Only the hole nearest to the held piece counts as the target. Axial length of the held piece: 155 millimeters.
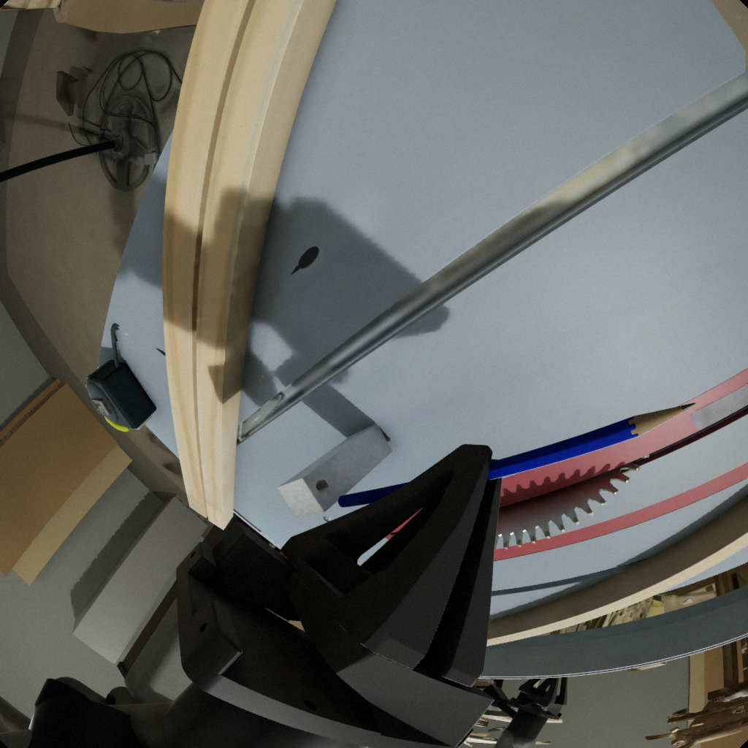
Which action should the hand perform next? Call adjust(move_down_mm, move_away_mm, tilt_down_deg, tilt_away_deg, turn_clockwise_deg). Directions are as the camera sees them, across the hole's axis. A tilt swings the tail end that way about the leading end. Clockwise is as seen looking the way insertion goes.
adjust(-10.1, -2.6, -4, 1, 0)
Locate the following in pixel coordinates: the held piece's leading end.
[341, 501]
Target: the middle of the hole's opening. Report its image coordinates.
[322, 486]
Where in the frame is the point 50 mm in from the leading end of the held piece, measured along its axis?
[418, 487]
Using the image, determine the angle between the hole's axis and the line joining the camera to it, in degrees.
38 degrees
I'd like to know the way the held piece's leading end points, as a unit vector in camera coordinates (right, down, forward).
[-0.68, 0.36, 0.64]
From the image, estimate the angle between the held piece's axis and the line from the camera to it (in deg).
39 degrees
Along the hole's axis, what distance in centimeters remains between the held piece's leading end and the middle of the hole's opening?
0.74 cm
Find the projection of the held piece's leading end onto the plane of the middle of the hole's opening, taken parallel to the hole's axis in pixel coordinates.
[332, 504]
